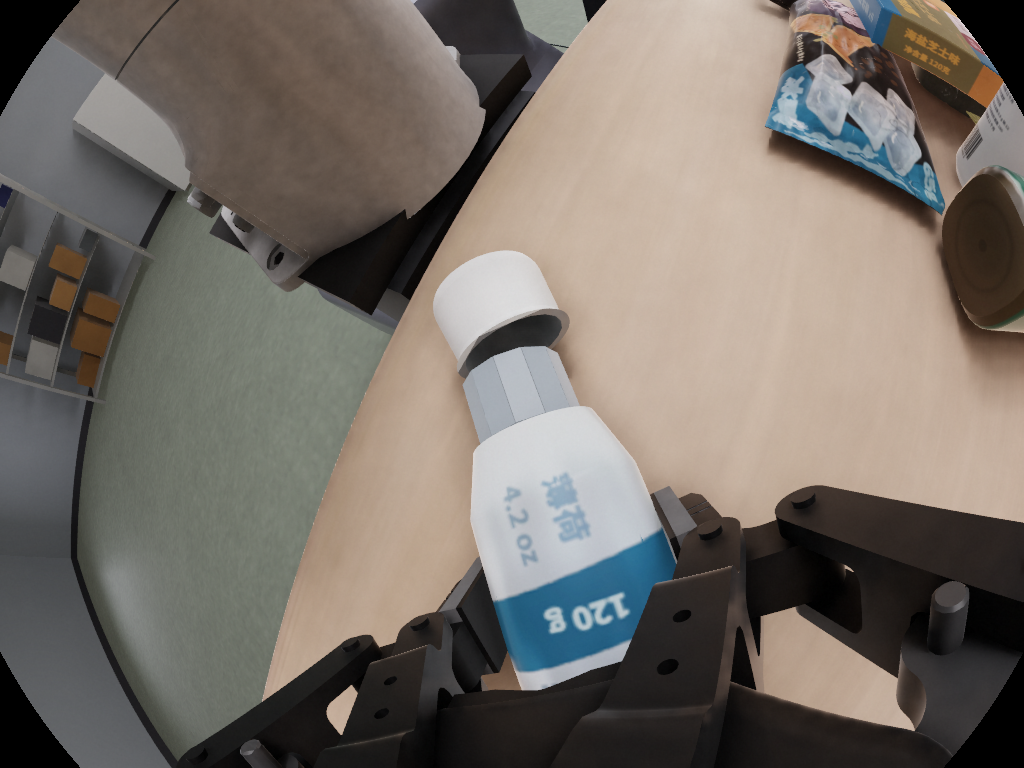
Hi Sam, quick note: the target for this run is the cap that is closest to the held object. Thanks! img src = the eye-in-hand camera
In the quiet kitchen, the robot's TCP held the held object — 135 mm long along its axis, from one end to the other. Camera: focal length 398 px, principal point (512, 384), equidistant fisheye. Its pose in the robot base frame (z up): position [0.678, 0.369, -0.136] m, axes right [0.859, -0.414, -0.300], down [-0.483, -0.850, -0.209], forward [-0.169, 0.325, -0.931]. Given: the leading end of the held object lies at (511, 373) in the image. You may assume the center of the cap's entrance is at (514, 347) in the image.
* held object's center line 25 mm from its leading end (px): (537, 444)
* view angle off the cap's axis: 67°
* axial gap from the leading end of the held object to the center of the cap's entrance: 6.5 mm
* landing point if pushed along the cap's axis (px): (503, 357)
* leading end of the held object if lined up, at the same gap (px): (523, 364)

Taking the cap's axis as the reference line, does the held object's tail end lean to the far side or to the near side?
near side

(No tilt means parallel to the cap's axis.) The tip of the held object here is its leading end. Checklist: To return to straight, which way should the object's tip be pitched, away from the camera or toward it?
The tip should be pitched 5° toward the camera.

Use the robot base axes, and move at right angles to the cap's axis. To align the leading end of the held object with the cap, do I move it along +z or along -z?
+z

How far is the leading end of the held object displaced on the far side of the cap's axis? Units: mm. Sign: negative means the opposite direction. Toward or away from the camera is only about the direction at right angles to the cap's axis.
3.2

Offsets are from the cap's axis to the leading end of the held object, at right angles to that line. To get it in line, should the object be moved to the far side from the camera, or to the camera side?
To the camera side, 3.2 mm.

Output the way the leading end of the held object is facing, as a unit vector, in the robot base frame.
[0.08, 0.99, -0.11]

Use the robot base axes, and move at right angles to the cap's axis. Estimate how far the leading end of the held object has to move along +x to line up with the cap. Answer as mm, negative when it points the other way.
5.2

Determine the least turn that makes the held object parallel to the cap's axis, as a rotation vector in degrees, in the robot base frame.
[6, 0, 5]

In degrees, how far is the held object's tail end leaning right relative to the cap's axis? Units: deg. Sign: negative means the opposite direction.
-6

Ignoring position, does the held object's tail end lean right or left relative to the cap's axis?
left
